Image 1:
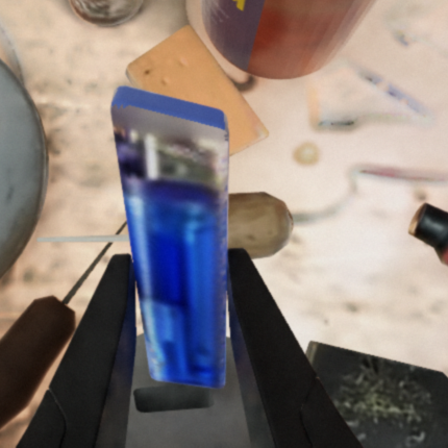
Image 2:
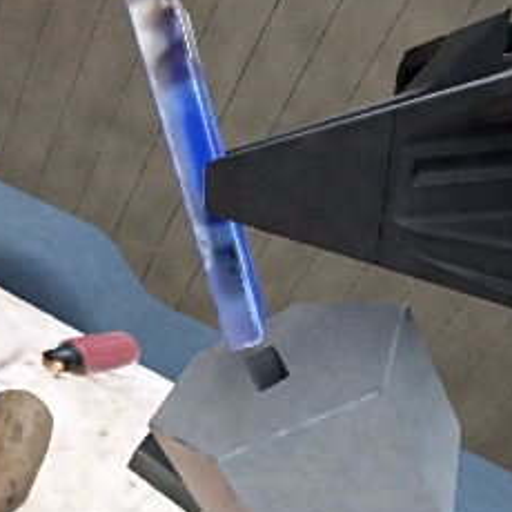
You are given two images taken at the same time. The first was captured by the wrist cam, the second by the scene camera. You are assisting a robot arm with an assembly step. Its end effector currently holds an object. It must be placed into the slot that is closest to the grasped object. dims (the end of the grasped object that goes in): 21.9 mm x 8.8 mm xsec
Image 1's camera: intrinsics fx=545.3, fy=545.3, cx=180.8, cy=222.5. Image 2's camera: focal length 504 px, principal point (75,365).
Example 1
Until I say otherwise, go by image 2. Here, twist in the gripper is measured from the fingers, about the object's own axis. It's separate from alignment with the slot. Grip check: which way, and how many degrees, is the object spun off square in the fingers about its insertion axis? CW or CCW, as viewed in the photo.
CW 12°
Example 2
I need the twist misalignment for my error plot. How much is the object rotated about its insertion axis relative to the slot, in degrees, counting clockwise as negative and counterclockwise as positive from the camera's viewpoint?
-14°
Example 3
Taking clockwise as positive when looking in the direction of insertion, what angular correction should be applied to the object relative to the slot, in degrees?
-14°
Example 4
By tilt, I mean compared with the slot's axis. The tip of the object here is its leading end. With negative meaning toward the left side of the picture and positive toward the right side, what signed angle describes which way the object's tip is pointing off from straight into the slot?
-12°
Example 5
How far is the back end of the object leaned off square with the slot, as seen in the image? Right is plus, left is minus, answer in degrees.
12°
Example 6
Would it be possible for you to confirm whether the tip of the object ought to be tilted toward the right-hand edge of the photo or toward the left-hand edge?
It ought to be tilted toward the right-hand edge.
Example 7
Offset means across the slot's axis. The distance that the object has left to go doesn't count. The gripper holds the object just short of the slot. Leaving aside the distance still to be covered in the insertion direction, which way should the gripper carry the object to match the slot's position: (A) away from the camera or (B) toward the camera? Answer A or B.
B
